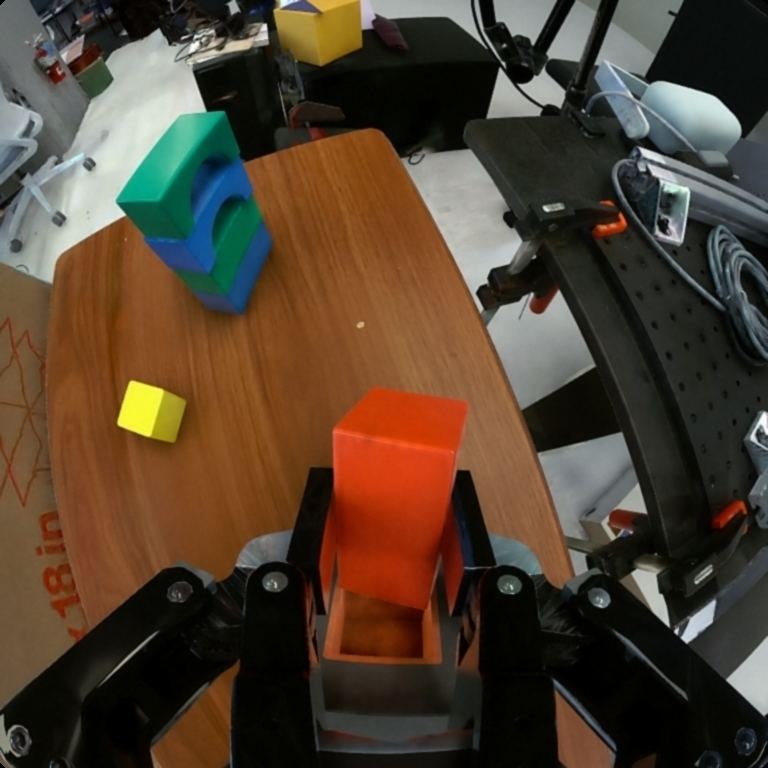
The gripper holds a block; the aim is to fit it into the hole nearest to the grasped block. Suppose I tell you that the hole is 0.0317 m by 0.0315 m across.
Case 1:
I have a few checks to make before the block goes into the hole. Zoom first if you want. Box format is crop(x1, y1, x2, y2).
crop(160, 280, 540, 660)
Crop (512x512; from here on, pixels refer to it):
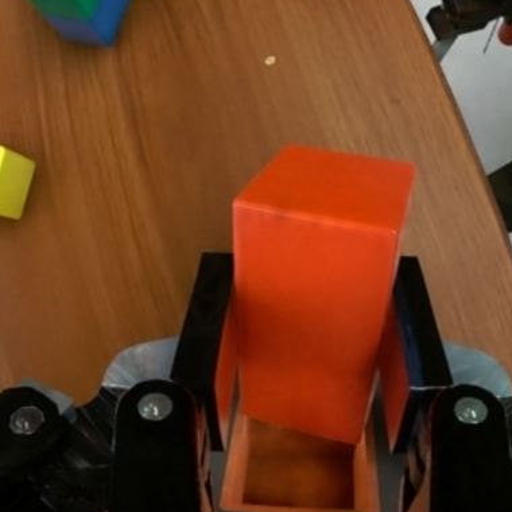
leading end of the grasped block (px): [315, 389]
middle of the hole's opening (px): [302, 455]
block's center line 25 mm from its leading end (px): [322, 318]
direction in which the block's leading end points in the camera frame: [-0.04, 0.93, 0.36]
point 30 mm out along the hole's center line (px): [309, 377]
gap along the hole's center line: 10 mm
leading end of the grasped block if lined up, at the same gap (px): [304, 431]
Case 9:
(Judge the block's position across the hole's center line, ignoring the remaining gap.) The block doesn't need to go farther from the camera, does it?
No, it doesn't.
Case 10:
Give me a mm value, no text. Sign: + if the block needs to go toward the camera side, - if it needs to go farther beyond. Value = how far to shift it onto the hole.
14
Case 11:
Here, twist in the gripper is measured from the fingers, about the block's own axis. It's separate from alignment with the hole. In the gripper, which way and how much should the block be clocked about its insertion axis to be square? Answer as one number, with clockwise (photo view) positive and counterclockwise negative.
-18°
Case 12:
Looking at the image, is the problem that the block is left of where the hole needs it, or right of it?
It's right of it.
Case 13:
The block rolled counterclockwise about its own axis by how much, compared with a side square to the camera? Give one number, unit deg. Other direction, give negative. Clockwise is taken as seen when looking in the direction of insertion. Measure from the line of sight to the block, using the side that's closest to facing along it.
-12
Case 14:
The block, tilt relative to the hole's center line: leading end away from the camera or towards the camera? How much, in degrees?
1° away
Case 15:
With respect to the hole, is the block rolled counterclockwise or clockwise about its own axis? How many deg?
15° clockwise
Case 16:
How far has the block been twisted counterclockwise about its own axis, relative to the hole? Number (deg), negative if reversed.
-15
